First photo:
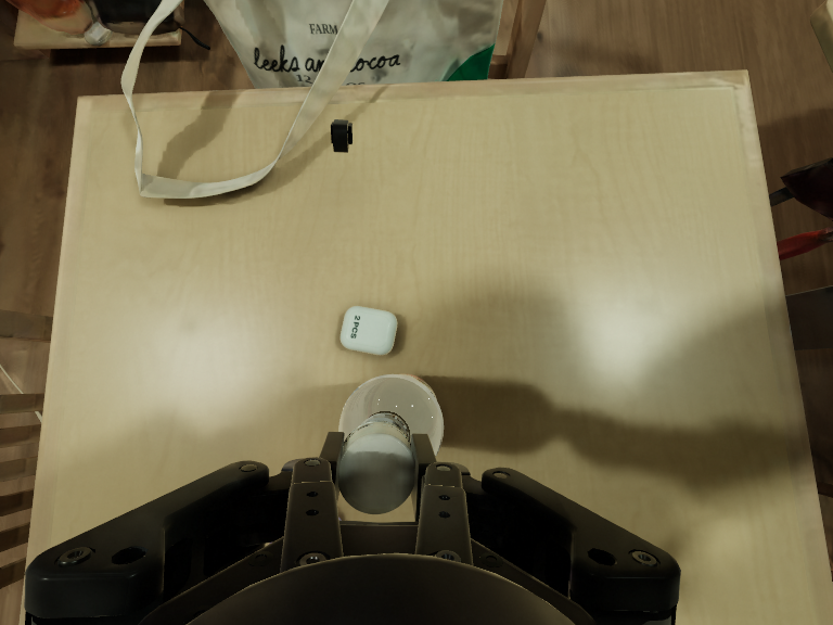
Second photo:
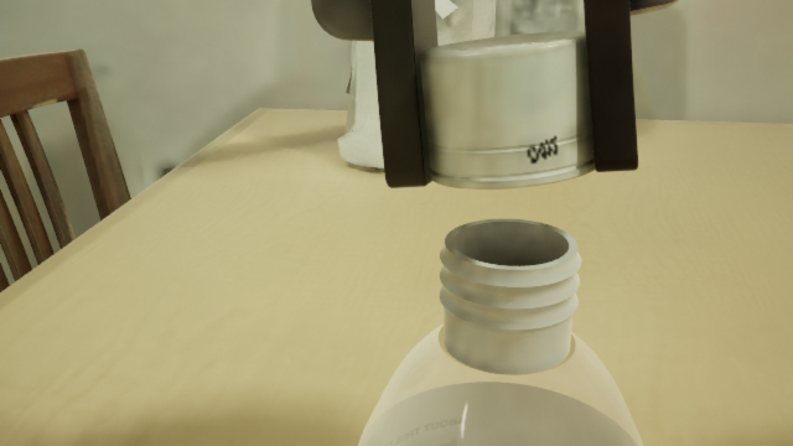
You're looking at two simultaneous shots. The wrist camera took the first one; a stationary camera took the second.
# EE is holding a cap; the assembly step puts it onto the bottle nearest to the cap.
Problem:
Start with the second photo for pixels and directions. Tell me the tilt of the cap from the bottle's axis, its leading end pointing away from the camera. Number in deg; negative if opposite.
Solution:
-4
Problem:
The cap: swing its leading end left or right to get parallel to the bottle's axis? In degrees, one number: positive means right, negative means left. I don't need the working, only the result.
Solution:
-7
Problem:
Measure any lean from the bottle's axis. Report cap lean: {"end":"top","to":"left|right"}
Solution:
{"end":"top","to":"left"}
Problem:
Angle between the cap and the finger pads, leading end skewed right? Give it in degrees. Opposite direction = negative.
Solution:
0
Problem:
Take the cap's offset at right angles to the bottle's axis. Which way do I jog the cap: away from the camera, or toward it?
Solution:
toward
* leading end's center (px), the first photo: [376, 457]
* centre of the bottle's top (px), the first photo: [380, 444]
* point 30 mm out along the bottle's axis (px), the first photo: [372, 457]
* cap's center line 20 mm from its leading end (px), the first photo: [377, 471]
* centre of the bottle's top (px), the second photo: [510, 242]
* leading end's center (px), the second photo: [514, 167]
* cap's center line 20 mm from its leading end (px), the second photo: [505, 59]
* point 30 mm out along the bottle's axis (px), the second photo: [517, 85]
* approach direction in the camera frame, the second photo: [0.01, 0.93, 0.36]
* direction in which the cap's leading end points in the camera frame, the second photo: [0.12, 0.95, 0.27]
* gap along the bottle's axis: 13.7 mm
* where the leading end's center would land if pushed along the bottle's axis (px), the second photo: [511, 235]
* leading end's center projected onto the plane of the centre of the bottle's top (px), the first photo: [380, 451]
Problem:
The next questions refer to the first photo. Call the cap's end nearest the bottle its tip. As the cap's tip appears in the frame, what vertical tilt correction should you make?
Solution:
Tip tilted down
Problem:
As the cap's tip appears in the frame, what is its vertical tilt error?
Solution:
Tip tilted up
